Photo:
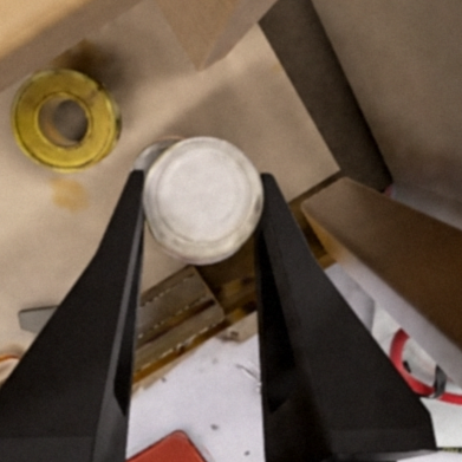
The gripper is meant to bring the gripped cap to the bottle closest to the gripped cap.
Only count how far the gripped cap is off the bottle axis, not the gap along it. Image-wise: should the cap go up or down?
Up

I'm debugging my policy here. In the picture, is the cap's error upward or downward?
Downward

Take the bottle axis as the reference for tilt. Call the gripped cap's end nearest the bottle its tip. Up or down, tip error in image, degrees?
Down 22.8°

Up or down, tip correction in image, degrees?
Up 22.8°

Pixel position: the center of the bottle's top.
(172, 189)

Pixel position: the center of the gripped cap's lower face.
(201, 206)

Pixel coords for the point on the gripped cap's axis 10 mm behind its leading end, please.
(203, 198)

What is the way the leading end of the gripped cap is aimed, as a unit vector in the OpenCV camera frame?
[-0.11, 0.18, 0.98]

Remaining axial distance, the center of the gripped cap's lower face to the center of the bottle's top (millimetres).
Can't tell exactly when looking along the axis: probably 0 to 16 mm. A look from the side would settle it.

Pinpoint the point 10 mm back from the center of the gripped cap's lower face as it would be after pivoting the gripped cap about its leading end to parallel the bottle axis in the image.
(202, 213)

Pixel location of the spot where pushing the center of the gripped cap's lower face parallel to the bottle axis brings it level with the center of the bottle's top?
(200, 201)

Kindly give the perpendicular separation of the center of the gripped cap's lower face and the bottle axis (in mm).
9.0 mm
